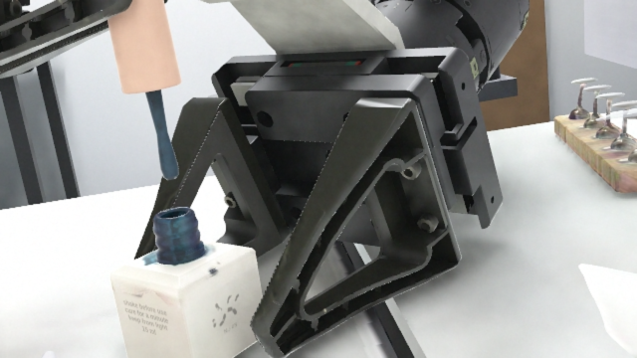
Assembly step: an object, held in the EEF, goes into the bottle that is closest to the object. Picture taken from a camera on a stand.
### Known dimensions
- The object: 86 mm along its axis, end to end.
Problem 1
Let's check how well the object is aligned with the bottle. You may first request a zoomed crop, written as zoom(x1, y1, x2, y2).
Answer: zoom(100, 100, 270, 270)
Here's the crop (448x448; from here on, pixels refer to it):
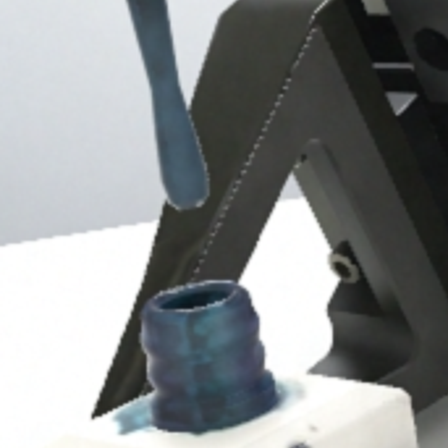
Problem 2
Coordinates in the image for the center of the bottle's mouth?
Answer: (194, 297)
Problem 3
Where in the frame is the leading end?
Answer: (190, 206)
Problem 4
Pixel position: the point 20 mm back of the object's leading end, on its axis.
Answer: (149, 15)
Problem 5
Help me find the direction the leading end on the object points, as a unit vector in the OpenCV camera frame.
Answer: [0.15, 0.96, 0.25]
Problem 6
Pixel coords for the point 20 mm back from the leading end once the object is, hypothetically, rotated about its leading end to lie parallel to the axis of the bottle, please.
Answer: (154, 15)
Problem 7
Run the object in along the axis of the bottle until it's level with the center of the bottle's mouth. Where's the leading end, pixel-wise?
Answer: (207, 297)
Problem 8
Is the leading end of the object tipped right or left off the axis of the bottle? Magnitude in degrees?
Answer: Right, 1°
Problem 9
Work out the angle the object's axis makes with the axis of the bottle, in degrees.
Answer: 2°
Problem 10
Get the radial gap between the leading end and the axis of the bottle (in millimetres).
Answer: 1.7 mm
